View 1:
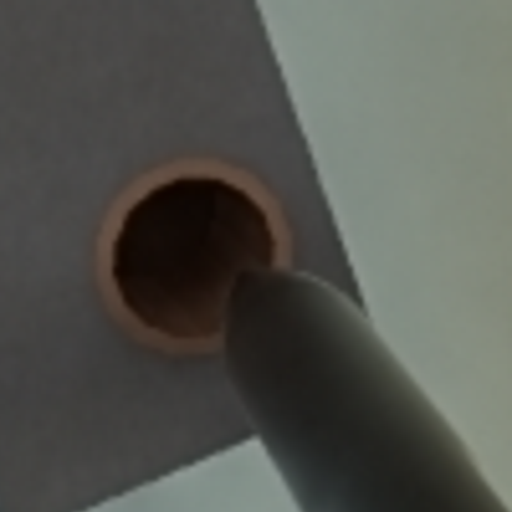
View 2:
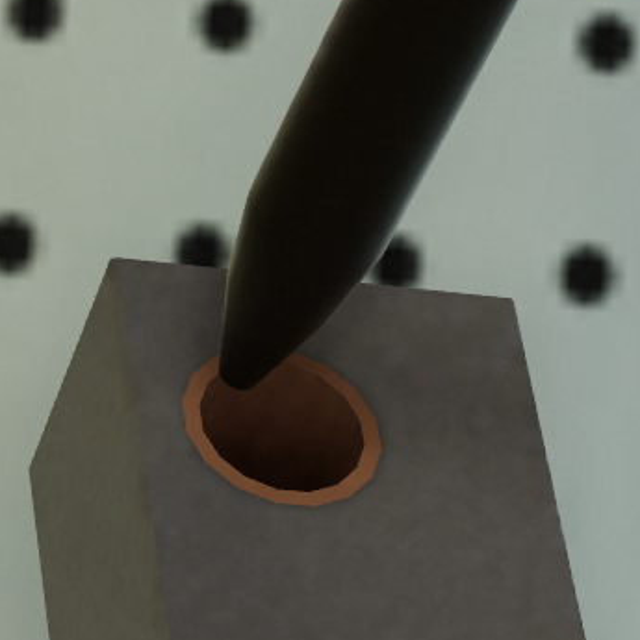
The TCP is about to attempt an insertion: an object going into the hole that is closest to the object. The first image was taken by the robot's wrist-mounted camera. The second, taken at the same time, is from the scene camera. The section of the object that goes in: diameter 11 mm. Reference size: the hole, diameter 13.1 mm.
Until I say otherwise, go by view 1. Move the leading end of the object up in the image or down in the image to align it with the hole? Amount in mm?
up, 2 mm
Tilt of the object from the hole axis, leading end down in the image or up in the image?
up
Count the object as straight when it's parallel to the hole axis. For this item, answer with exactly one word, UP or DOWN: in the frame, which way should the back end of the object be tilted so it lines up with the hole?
UP
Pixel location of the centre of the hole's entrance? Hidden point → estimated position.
(194, 257)
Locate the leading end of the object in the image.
(253, 286)
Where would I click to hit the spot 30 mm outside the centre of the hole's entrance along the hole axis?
(288, 352)
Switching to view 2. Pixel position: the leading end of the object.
(238, 374)
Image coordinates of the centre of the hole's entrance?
(282, 425)
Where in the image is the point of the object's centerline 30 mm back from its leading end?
(373, 103)
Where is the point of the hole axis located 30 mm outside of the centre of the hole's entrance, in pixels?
(399, 163)
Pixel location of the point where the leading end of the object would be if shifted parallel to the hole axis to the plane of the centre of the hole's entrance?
(233, 385)
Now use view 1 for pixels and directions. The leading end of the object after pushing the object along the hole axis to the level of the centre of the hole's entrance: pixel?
(249, 282)
